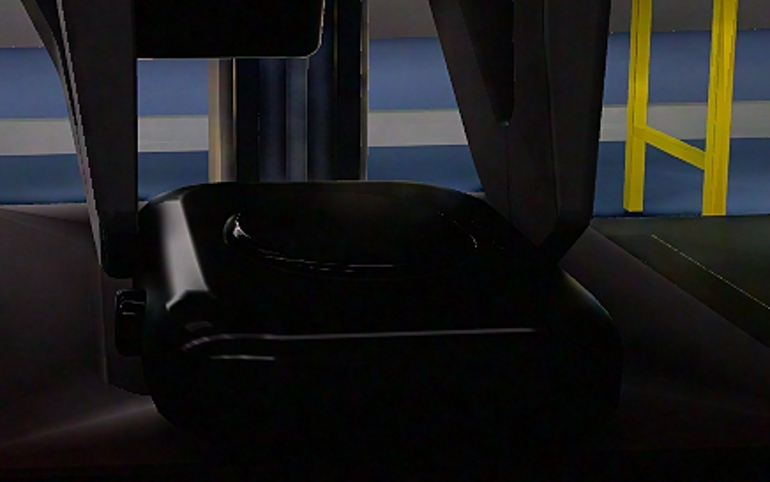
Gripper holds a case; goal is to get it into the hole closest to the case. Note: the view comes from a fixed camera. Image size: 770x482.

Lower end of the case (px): x=342, y=339
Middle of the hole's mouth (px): x=308, y=290
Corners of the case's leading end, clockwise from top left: x=130, y=260, x=467, y=256, x=656, y=457, x=155, y=463
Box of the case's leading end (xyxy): [130, 256, 656, 463]
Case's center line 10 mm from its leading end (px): x=345, y=238
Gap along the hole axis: 1 mm
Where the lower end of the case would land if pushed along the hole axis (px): x=342, y=351
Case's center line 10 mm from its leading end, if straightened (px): x=343, y=237
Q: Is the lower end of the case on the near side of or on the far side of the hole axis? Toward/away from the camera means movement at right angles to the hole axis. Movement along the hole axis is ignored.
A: Near side
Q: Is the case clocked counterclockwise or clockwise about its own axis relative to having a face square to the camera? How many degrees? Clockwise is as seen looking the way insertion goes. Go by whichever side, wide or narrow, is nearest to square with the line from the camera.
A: 13 degrees counterclockwise
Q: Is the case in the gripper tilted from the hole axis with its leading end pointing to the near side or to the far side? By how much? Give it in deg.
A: 1 degree to the far side
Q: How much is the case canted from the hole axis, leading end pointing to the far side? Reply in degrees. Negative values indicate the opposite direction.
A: 1
